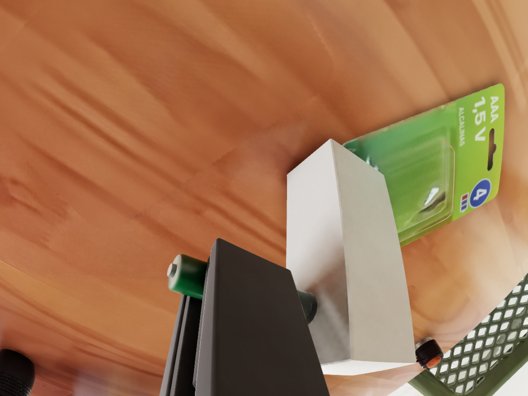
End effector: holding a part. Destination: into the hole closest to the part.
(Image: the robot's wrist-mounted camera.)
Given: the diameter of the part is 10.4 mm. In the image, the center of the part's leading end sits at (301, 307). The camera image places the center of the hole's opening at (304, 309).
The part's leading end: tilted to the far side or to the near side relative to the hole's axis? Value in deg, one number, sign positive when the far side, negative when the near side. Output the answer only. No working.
-1
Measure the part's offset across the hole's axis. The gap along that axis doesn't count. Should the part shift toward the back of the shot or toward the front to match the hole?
Toward the front
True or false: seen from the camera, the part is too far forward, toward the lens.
False
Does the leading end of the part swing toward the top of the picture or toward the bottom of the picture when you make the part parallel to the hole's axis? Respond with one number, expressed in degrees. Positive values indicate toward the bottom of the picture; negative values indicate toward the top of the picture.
1
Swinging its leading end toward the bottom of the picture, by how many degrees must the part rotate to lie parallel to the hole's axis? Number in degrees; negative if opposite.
1
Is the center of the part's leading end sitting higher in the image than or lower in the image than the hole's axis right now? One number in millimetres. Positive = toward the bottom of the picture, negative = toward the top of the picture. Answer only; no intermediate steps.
-0.4
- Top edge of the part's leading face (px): (306, 292)
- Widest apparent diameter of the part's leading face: 32 px
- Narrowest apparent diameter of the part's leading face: 20 px
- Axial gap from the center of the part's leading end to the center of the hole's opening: 0.6 mm
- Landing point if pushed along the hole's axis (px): (303, 307)
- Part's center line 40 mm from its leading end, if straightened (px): (187, 272)
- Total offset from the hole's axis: 0.9 mm
